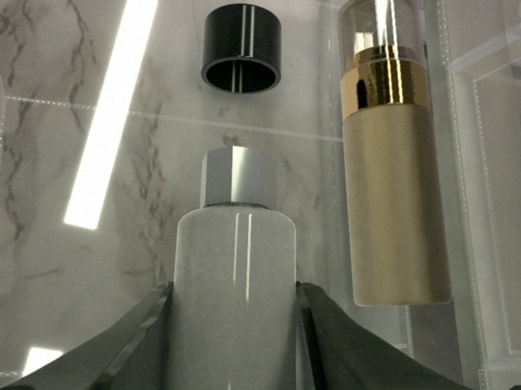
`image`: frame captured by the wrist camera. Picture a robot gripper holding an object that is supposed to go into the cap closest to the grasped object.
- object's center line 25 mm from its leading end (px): [236, 240]

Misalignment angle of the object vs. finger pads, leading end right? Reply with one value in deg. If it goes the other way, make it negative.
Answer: 2
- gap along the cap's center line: 34.3 mm
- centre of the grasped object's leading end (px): [239, 160]
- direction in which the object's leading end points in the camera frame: [0.02, -0.95, 0.31]

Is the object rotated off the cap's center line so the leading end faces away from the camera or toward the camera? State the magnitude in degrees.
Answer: 4° away

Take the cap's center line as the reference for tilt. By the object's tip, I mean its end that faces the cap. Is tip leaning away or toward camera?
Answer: away
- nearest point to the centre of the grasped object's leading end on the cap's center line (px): [237, 172]

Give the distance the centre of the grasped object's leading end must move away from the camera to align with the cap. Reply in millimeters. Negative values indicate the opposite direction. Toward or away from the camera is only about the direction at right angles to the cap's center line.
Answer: 12.8

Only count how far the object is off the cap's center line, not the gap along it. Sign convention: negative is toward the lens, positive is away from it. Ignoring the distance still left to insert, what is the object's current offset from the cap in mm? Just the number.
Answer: -12.8
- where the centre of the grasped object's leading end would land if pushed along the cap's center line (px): [242, 58]
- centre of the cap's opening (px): [241, 77]
